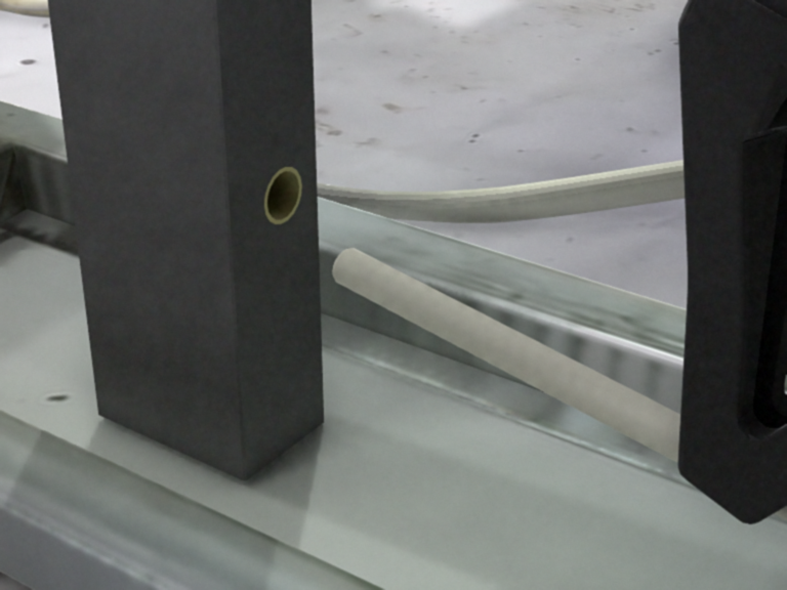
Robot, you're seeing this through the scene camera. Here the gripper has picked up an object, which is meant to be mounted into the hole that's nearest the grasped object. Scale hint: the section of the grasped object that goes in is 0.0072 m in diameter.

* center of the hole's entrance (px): (283, 195)
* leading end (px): (343, 264)
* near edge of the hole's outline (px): (269, 190)
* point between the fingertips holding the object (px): (726, 490)
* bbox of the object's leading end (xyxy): [330, 246, 356, 282]
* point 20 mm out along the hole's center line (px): (367, 222)
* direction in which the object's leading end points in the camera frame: [-0.77, -0.40, 0.49]
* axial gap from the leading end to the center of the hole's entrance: 17.6 mm
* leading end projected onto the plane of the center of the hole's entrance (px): (270, 239)
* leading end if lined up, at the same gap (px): (357, 218)
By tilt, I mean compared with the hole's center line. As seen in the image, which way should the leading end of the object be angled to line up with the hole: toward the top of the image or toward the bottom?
bottom
